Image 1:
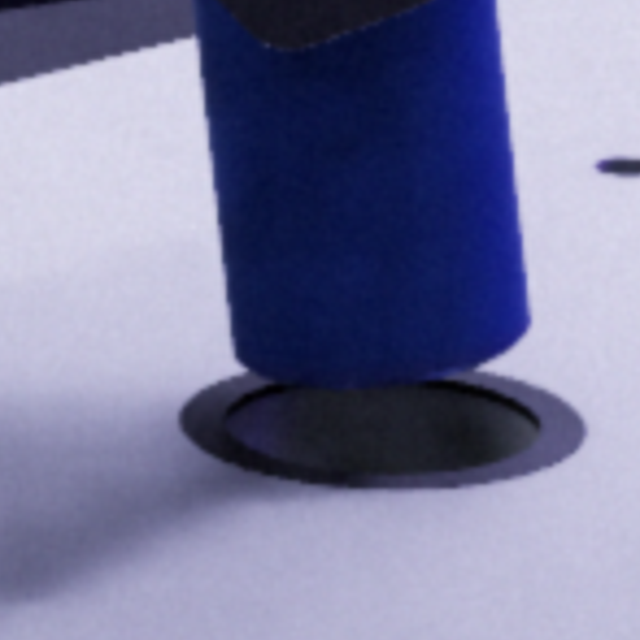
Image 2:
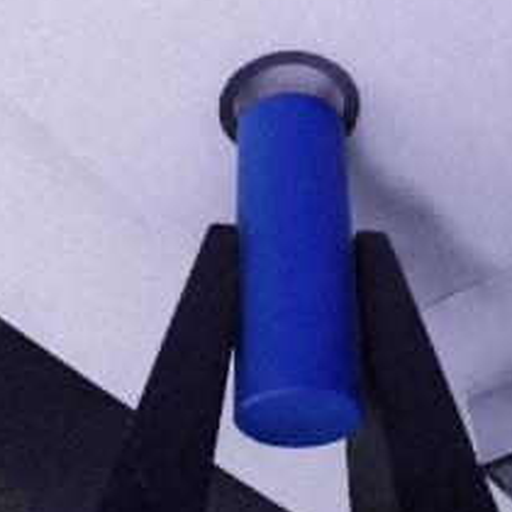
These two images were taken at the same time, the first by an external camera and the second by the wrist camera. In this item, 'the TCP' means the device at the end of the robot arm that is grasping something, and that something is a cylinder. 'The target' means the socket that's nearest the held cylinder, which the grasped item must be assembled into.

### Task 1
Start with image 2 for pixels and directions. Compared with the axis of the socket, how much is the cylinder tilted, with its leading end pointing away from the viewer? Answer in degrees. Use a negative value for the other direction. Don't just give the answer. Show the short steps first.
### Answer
If it were straight, the cylinder would be seen about 39° from end-on
It's seen about 46° from end-on
Its tail end leans 46 - 39 = 7° away from the viewer, so its leading end points toward the viewer
Answer: -7
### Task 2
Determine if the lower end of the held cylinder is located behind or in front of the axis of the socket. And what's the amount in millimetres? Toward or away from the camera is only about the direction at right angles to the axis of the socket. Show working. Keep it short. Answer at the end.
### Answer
Image 2: leading end at [291, 128], socket at [289, 109]
Image 1: leading end at [383, 345], socket at [382, 422]
Let g be the gap along the axis, d the offset away from image 2's camera, and s the offset to the right in image 2
s ≈ 0.0 mm
In image 2 it looks 2.8 mm out along the axis: 0.61 g + 0.79 d = 2.8
In image 1 it looks 4.2 mm out along the axis: 0.95 g - 0.09 d - 0.31 s = 4.2
Solving: g = 4.4 mm, d = 0.1 mm
Answer: behind, 0.1 mm
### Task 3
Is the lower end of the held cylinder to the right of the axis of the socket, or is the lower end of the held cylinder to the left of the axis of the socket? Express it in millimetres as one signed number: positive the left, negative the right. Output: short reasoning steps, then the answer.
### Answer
Leading end at [291, 128], socket at [289, 109]
Gap along the axis ≈ 4.5 mm
Pushed straight in, it lands at [289, 110]
Its miss has a component of 0.0 px to the left
Scale that way ≈ 6.46 px/mm
Offset = 0.0 / 6.46 = 0.0 mm
Answer: 0.0
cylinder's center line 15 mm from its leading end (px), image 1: [353, 80]
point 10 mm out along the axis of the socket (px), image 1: [388, 247]
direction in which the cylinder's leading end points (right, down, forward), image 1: [0.10, 0.96, 0.27]
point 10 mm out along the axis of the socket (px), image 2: [293, 150]
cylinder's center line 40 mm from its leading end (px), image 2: [297, 357]
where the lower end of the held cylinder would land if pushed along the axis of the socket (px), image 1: [380, 423]
